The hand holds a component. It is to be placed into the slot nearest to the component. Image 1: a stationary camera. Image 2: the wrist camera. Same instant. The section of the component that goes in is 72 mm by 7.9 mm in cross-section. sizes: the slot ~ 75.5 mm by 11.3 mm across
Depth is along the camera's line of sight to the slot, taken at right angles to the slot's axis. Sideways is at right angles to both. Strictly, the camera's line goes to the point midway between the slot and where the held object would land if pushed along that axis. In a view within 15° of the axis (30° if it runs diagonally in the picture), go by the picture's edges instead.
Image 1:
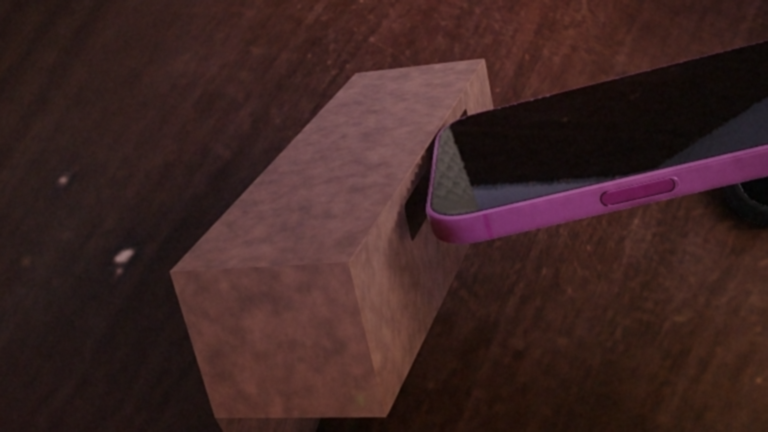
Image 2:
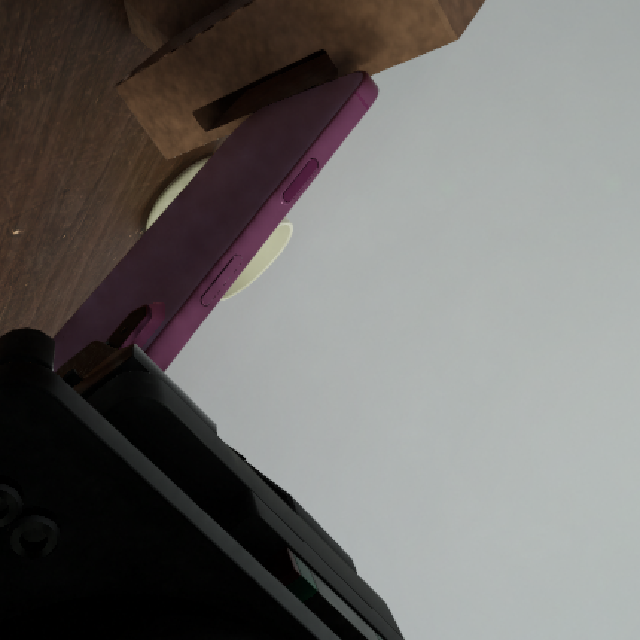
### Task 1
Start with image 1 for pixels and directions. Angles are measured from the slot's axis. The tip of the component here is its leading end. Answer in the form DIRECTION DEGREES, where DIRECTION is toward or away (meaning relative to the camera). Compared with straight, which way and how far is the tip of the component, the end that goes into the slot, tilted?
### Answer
toward 8
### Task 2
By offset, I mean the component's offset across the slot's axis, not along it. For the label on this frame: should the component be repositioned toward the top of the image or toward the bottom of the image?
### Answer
Top
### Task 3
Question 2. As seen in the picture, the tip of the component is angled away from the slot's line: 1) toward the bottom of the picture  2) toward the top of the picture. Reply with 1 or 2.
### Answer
1
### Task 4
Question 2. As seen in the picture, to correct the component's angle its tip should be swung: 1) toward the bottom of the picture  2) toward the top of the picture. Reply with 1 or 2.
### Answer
2
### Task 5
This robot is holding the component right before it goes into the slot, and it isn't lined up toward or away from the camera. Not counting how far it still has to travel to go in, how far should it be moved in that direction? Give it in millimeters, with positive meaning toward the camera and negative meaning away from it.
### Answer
-28.2 mm
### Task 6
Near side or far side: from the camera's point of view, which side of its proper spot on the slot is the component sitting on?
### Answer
Near side
